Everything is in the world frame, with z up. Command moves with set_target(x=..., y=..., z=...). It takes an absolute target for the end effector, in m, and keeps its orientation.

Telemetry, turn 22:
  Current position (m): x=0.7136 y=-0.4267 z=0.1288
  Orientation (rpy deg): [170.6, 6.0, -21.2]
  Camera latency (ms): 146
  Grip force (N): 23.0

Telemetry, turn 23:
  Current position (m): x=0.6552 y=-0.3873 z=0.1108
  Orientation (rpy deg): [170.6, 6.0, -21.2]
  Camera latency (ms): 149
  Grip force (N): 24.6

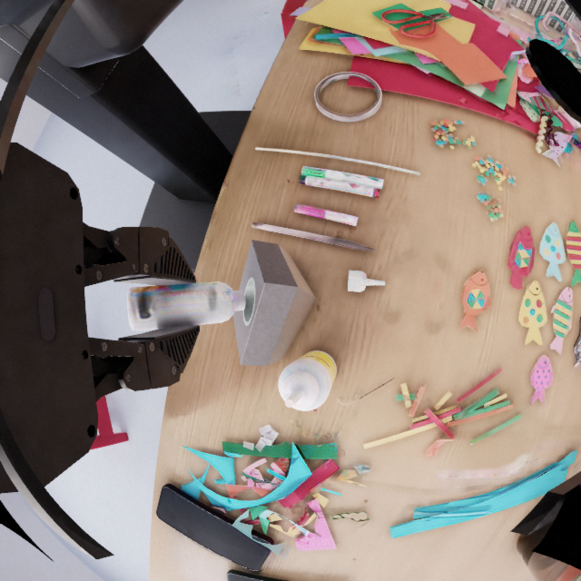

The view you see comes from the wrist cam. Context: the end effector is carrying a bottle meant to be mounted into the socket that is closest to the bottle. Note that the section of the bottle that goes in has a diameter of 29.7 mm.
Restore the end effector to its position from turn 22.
set_target(x=0.7136, y=-0.4267, z=0.1288)
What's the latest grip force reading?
24.6 N
